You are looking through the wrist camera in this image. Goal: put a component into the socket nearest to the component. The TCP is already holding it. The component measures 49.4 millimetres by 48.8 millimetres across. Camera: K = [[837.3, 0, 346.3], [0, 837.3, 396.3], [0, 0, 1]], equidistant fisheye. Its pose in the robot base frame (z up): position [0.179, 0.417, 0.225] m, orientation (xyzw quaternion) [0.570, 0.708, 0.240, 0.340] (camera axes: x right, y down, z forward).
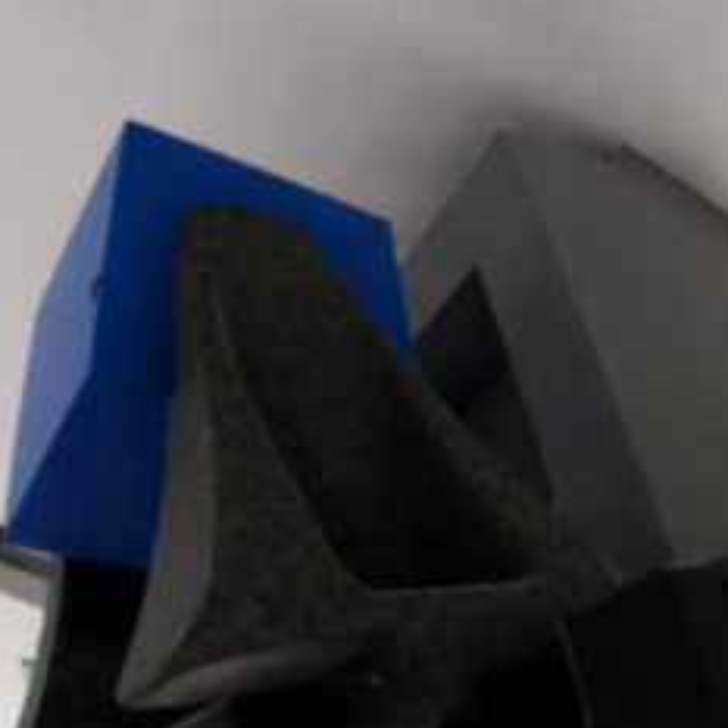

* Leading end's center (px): [332, 411]
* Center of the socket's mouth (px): [443, 441]
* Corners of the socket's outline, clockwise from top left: [476, 263], [555, 498], [411, 605], [364, 400]
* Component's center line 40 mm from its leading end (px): [113, 349]
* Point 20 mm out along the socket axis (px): [356, 435]
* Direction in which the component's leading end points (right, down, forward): [0.84, 0.25, 0.48]
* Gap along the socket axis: 30.7 mm
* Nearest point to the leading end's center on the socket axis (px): [305, 432]
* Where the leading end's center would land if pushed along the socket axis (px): [476, 422]
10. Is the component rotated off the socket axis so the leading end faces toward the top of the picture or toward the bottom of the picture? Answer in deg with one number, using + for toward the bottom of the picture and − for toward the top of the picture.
10
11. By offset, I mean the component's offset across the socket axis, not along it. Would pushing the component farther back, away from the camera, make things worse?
No
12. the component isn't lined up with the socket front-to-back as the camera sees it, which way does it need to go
back, away from the camera
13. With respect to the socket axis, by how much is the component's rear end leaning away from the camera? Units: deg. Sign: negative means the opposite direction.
-3
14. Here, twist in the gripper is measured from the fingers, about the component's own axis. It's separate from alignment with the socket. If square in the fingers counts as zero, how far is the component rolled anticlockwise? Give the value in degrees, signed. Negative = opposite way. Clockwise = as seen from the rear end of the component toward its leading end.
2
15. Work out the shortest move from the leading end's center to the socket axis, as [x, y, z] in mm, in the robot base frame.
[10.6, -4.6, -2.2]
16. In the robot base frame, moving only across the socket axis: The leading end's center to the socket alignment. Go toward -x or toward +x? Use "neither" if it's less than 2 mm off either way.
+x
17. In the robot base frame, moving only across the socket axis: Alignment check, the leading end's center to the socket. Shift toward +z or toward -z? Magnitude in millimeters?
-z, 2.2 mm
